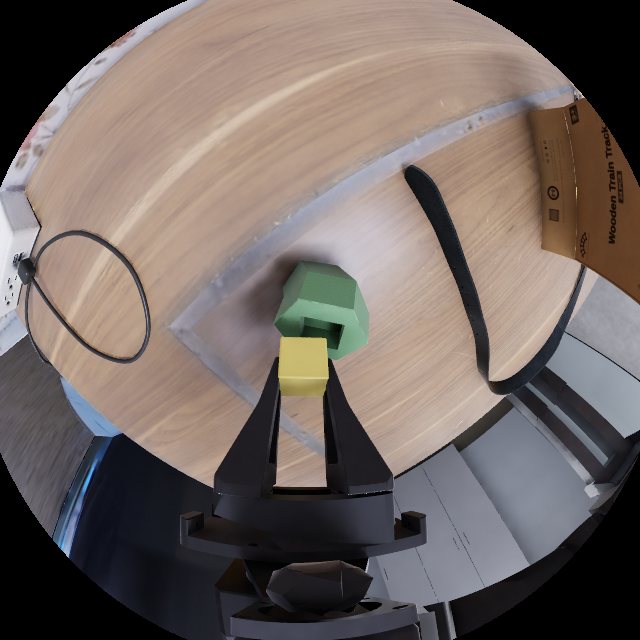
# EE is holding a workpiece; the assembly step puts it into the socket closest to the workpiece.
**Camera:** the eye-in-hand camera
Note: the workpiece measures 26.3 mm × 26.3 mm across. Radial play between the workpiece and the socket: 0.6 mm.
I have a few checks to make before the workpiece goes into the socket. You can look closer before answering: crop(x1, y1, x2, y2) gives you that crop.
crop(240, 280, 370, 410)
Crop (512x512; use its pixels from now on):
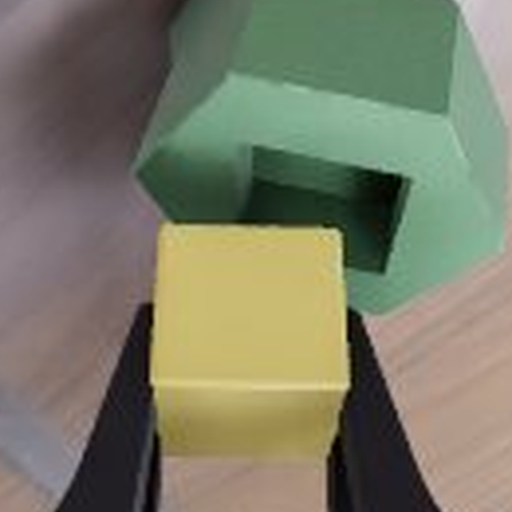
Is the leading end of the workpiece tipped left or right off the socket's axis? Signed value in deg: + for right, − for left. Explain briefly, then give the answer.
Leading end at x=247, y=272
20 mm back along its center line: x=247, y=387
If it were straight, that would be at x=218, y=384
The difference has a component of 28.9 px right
At about 6.9 px/mm, that's 28.9 / 6.9 = 4.2 mm
Its tail end leans asin(4.2 / 20) = 12° that way, so its leading end points left
So: -12
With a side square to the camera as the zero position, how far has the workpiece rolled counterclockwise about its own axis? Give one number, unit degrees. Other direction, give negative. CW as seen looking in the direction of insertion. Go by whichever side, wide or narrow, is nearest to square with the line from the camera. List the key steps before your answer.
Across its leading end, its midline runs from x=163, y=270 to x=331, y=274
Square to the camera, that would run from x=163, y=271 to x=331, y=273
So it's rolled about 2° clockwise
So: -2
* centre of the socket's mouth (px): x=316, y=213
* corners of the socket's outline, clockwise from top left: x=238, y=141, x=413, y=177, x=383, y=275, x=231, y=243
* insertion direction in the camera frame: [0.17, -0.74, 0.65]
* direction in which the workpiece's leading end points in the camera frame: [-0.04, -0.77, 0.64]
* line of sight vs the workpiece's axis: 57°
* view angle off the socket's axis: 53°
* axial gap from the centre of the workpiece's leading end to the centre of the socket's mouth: 14.2 mm
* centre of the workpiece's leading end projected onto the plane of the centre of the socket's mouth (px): x=266, y=202
